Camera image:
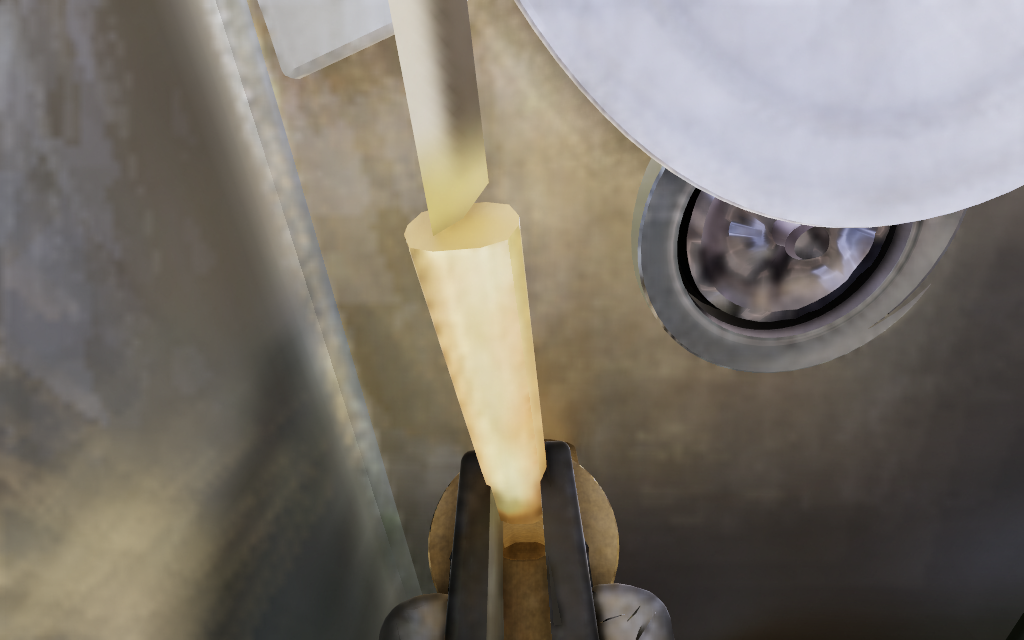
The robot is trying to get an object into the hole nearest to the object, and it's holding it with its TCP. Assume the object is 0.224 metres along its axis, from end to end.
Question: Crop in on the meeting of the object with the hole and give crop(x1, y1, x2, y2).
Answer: crop(420, 350, 650, 580)
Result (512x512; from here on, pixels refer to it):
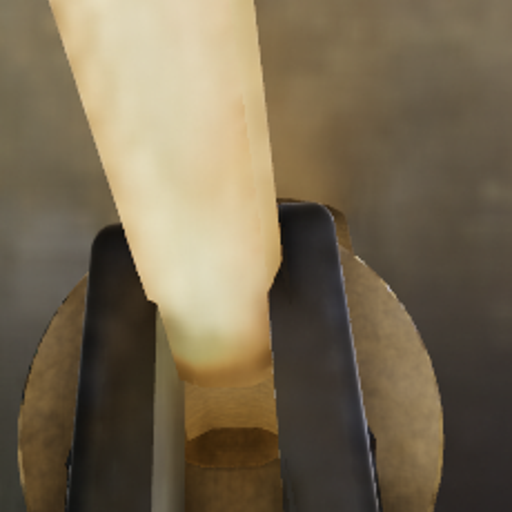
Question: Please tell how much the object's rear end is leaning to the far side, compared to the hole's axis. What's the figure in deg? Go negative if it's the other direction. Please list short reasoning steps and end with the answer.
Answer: Leading end at (226,336)
30 mm back along its center line: (199,172)
If it were straight, that would be at (204,177)
The difference has a component of 6.1 px to the far side
At about 11.05 px/mm, that's 6.1 / 11.05 = 0.6 mm
Its rear end leans asin(0.6 / 30) = 1° that way, so its leading end points to the near side
Answer: 1
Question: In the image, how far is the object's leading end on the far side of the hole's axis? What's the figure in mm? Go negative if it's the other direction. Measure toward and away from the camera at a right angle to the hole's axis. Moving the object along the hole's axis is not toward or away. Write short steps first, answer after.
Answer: Leading end at (226,336), hole at (227,401)
Gap along the axis ≈ 7.8 mm
Pushed straight in, it lands at (230,367)
Its miss has a component of 33.8 px to the far side
Scale that way ≈ 9.82 px/mm
Offset = 33.8 / 9.82 = 3.4 mm
Answer: 3.4
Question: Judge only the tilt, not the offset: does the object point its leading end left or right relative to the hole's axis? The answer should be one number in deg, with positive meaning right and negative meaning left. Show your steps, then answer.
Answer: Leading end at (226,336)
30 mm back along its center line: (199,172)
If it were straight, that would be at (204,177)
The difference has a component of 3.6 px left
At about 12.61 px/mm, that's 3.6 / 12.61 = 0.3 mm
Its rear end leans asin(0.3 / 30) = 1° that way, so its leading end points right
Answer: 1
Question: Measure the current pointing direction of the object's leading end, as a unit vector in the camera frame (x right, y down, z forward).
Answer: [0.09, 0.73, 0.68]
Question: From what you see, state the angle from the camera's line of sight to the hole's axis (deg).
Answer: 20°
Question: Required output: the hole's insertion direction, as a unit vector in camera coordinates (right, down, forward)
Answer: [0.08, 0.72, 0.69]
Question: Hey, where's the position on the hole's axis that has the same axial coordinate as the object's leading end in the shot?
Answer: (222,372)
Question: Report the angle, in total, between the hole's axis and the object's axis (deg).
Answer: 1°
